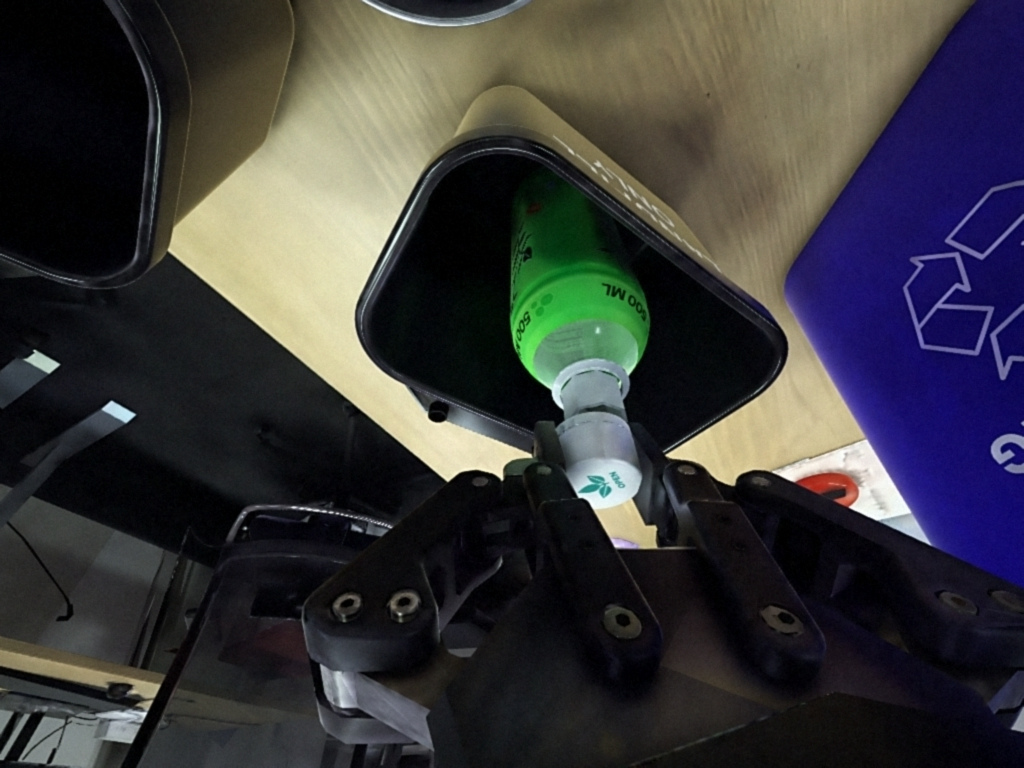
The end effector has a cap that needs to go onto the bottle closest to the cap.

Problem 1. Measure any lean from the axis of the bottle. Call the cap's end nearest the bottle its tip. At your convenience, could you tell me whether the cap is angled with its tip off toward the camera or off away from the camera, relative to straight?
Away
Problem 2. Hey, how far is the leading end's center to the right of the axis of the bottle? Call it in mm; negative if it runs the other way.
-3.4
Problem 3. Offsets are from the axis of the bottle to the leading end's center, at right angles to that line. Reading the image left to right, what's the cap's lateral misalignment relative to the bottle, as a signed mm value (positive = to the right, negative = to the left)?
-3.4 mm
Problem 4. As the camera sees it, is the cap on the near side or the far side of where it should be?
the near side
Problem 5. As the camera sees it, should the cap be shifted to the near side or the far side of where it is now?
the far side
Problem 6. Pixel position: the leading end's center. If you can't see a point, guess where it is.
(590, 439)
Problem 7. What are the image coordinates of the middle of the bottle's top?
(596, 423)
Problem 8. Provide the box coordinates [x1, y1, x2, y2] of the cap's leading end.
[550, 411, 630, 463]
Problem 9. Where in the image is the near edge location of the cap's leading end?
(585, 411)
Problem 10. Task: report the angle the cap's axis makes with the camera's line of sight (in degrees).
50 deg
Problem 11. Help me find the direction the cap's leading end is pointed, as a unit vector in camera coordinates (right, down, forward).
[-0.01, -0.67, 0.75]
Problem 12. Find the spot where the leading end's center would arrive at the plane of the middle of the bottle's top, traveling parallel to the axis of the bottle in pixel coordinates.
(587, 423)
